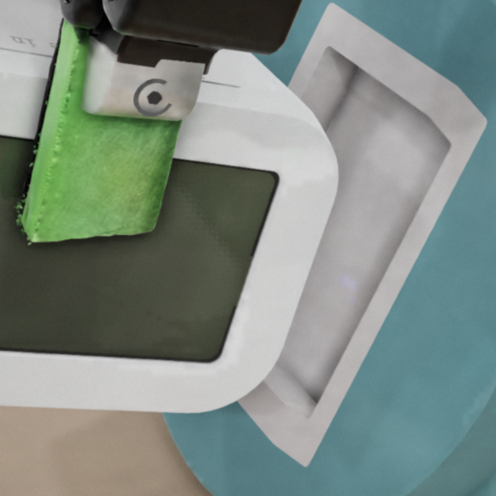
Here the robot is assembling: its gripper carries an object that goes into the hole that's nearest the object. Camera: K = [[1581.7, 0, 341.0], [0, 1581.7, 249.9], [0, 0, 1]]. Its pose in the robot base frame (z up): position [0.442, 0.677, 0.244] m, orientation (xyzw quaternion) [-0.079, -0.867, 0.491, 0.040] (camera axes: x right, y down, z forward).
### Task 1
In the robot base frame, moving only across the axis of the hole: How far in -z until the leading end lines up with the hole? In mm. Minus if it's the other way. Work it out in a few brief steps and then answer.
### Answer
Move down in the image ≈ -1.5 mm, along [0.33, 0.44, -0.83]
Move away from the camera ≈ 1.5 mm, along [0.50, -0.83, -0.24]
z: -1.5 × -0.83 + 1.5 × -0.24 = 0.9 mm
=> -0.9

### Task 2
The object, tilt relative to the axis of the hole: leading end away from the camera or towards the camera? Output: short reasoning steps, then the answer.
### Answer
If it were straight, the object would be seen about 52° from end-on
It's seen about 62° from end-on
Its back end leans 62 - 52 = 10° away from the camera, so its leading end points towards the camera
=> Towards

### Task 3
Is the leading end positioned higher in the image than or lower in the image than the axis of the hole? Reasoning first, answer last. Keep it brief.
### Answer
Leading end at [270, 225], hole at [317, 229]
Gap along the axis ≈ 13.8 mm
Pushed straight in, it lands at [319, 237]
Its miss has a component of 7.0 px down in the image
Scale that way ≈ 4.64 px/mm
Offset = 7.0 / 4.64 = 1.5 mm
=> Lower

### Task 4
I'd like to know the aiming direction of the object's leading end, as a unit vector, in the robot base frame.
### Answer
[-0.91, -0.24, -0.35]

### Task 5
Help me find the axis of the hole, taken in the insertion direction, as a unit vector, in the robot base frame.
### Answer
[-0.80, -0.33, -0.50]

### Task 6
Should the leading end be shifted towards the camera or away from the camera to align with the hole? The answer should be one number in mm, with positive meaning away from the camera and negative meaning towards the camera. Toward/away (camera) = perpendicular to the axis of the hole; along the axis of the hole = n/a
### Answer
1.5

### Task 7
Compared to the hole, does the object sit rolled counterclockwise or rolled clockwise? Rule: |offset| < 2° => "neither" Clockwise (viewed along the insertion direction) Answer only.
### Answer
neither

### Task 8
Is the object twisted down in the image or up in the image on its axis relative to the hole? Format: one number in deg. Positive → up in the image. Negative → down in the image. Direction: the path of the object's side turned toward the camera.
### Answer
-1

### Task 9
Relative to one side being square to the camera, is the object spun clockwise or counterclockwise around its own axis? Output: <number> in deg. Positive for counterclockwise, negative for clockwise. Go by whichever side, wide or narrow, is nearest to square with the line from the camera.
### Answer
-24

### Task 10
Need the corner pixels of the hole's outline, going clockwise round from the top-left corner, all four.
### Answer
[327, 41], [456, 136], [306, 427], [198, 309]

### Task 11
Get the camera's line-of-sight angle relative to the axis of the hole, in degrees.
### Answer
50°

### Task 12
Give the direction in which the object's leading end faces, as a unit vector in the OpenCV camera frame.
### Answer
[0.85, 0.09, 0.51]

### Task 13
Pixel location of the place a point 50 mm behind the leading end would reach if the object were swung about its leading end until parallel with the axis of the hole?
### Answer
[68, 174]

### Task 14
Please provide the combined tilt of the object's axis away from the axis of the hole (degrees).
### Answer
12°
